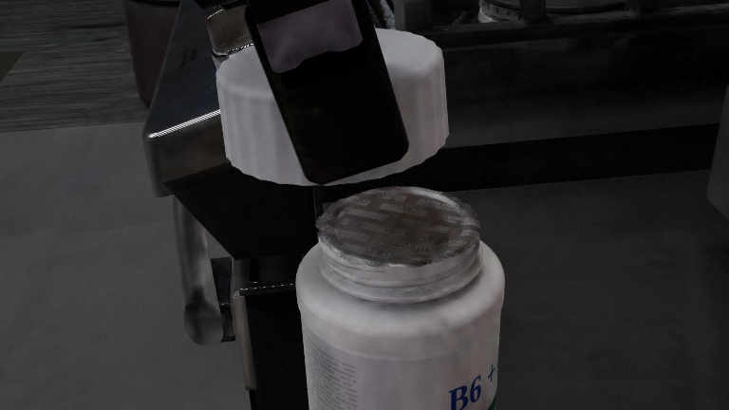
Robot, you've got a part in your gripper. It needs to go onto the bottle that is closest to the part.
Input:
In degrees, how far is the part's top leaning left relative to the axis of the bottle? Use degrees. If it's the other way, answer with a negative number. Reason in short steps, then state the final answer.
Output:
Lower end at (337, 138)
10 mm back along its center line: (333, 97)
If it were straight, that would be at (335, 97)
The difference has a component of 2.2 px left
At about 4.44 px/mm, that's 2.2 / 4.44 = 0.5 mm
Its top leans asin(0.5 / 10) = 3° that way, so its lower end points right
Answer: 3

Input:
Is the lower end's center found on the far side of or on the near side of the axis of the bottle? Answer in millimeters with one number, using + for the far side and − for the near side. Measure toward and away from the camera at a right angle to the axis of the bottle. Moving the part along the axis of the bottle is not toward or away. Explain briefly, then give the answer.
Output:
Lower end at (337, 138), bottle at (397, 221)
Gap along the axis ≈ 23.4 mm
Pushed straight on, it lands at (341, 226)
Its miss has a component of 2.8 px to the near side
Scale that way ≈ 1.99 px/mm
Offset = 2.8 / 1.99 = 1.4 mm
Answer: -1.4

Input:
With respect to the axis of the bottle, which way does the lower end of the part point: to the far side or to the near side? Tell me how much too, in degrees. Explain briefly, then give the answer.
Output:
If it were straight, the part would be seen about 67° from end-on
It's seen about 68° from end-on
Its top leans 68 - 67 = 1° to the far side, so its lower end points to the near side
Answer: 1 degree to the near side
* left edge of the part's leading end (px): (226, 146)
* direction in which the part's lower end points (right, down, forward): [0.08, 0.89, 0.45]
